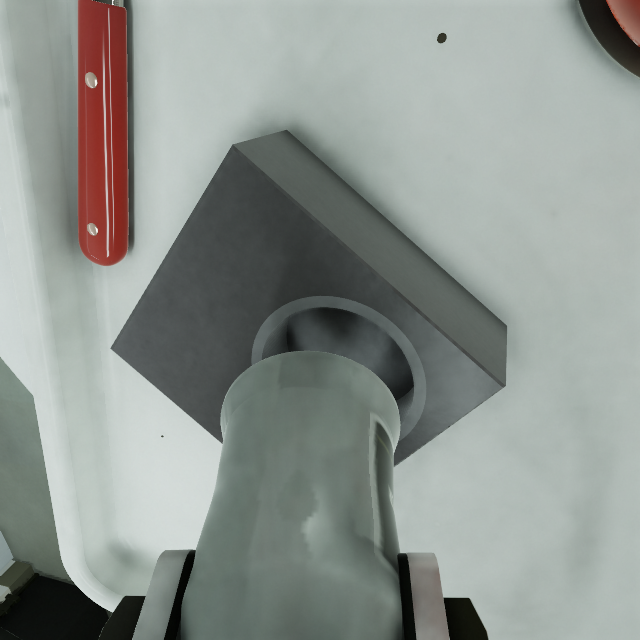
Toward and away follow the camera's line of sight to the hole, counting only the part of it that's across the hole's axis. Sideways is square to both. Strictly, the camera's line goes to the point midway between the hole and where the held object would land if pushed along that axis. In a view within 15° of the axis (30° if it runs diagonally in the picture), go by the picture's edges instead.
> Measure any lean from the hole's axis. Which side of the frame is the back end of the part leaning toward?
Right
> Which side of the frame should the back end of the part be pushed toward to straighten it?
Left
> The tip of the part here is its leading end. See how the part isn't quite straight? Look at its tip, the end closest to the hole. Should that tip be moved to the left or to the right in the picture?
Right
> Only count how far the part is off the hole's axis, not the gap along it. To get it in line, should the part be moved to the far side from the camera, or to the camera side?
To the far side from the camera, 0.7 mm.
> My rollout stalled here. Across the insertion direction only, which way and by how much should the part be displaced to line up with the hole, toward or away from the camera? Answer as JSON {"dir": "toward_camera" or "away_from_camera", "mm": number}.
{"dir": "away_from_camera", "mm": 0.7}
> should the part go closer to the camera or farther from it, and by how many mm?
farther from the camera, 0.7 mm
